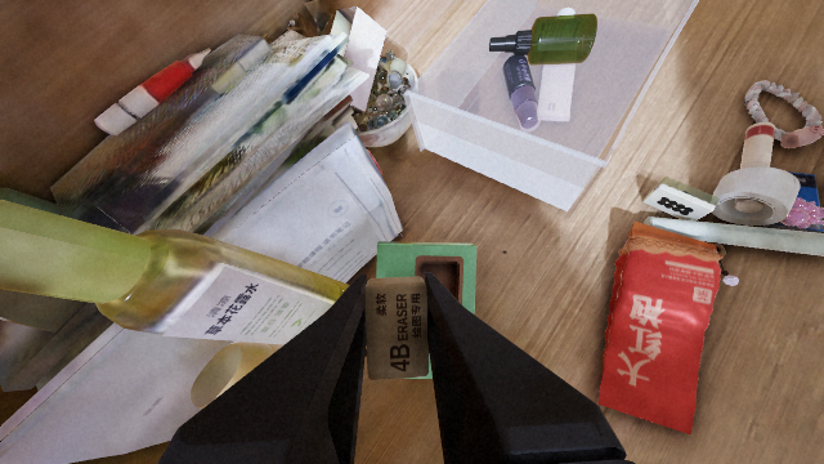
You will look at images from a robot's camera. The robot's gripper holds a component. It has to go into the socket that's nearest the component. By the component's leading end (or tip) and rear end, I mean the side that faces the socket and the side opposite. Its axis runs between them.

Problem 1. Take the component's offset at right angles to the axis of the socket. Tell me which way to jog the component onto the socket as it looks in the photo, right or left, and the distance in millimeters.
Right, 24.5 millimeters
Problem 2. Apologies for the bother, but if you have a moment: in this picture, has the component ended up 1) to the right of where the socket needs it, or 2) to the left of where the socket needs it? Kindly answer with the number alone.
2
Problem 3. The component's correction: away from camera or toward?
Away from the camera.
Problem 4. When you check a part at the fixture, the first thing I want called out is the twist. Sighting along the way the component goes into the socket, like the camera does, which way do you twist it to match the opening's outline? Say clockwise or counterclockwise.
clockwise
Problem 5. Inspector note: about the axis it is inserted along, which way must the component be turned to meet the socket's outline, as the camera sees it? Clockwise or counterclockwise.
clockwise
